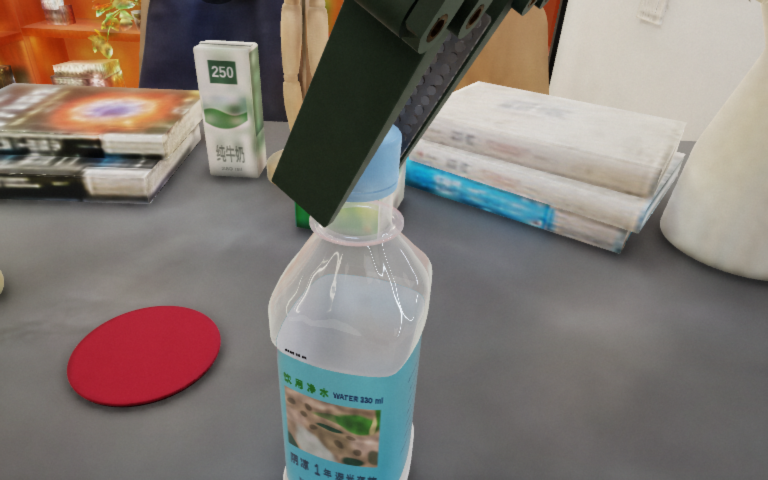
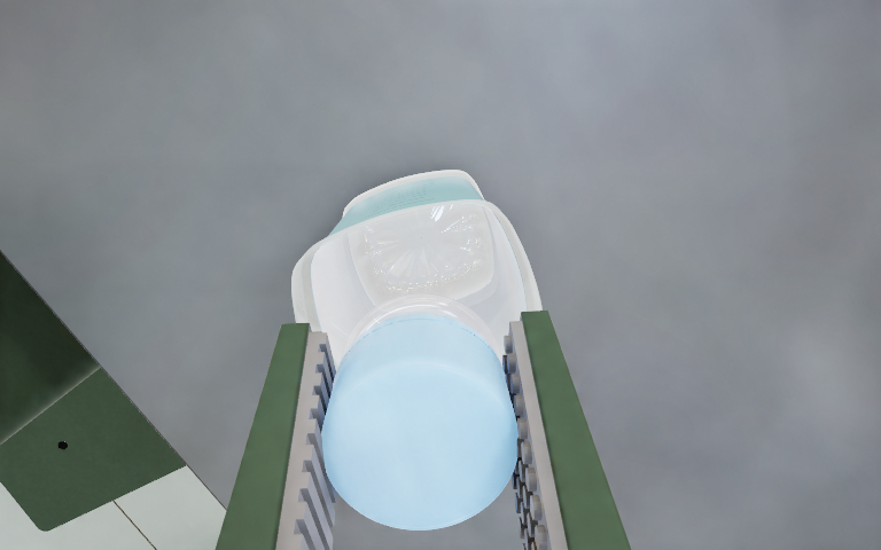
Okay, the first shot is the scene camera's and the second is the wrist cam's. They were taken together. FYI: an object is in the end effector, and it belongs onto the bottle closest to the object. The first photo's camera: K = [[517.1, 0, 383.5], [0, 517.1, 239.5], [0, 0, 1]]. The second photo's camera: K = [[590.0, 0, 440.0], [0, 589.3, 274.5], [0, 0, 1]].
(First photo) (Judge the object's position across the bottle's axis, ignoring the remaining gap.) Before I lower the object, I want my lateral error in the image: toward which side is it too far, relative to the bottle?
The left.

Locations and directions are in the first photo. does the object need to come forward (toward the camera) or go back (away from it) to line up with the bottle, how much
forward, 1.2 mm

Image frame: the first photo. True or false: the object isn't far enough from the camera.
False

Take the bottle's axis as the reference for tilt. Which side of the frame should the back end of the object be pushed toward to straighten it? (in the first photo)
Left
